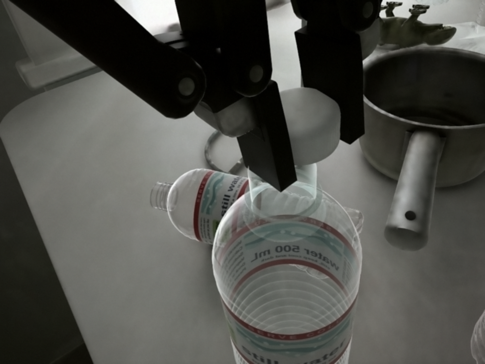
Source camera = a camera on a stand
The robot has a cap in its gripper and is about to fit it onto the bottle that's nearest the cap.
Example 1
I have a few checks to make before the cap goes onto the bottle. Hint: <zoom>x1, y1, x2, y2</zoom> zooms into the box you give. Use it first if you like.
<zoom>180, 100, 390, 310</zoom>
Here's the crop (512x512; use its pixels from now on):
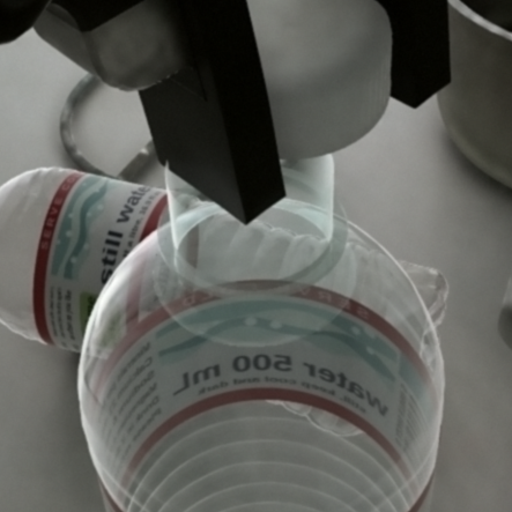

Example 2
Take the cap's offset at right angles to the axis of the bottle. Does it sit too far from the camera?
Yes.

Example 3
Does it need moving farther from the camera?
No.

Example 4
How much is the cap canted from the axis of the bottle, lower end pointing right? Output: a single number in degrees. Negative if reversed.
1

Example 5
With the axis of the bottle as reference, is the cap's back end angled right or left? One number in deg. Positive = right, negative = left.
-1

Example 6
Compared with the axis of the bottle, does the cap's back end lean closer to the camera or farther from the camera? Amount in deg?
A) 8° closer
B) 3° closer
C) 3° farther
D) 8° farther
A

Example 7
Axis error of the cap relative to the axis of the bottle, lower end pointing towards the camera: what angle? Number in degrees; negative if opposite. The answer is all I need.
-8

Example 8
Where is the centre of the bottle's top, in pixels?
(251, 224)

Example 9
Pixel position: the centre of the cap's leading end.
(291, 87)

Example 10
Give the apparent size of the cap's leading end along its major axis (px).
194

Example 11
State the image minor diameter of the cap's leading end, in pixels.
135

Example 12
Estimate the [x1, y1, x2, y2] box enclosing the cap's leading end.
[196, 24, 389, 159]

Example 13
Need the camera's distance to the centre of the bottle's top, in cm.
14.7 cm

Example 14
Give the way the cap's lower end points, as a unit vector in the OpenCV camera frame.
[0.13, 0.63, 0.76]

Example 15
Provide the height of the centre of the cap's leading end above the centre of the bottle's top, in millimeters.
17.8

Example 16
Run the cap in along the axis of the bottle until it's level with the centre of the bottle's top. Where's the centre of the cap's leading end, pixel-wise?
(292, 181)
